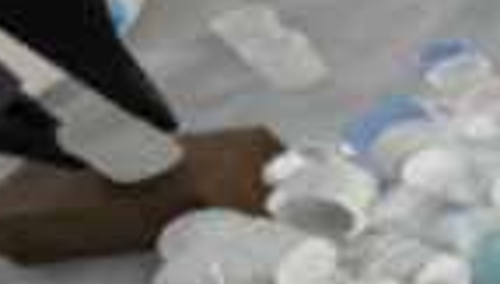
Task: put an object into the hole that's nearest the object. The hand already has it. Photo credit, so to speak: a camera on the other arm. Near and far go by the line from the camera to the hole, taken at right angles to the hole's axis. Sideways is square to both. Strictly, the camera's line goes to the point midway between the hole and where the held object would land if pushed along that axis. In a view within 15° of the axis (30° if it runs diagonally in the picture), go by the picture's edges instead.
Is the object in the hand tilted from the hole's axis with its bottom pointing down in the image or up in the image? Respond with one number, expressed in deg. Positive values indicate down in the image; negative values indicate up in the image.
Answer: -1.2
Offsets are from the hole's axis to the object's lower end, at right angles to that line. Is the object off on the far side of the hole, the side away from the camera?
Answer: No
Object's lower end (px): x=148, y=163
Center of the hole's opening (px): x=144, y=166
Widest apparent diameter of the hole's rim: 83 px
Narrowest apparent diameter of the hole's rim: 27 px
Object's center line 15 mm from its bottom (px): x=103, y=128
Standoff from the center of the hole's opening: 2.4 mm
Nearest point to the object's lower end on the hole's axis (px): x=137, y=161
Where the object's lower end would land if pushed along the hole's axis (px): x=155, y=168
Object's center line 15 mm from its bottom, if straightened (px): x=103, y=127
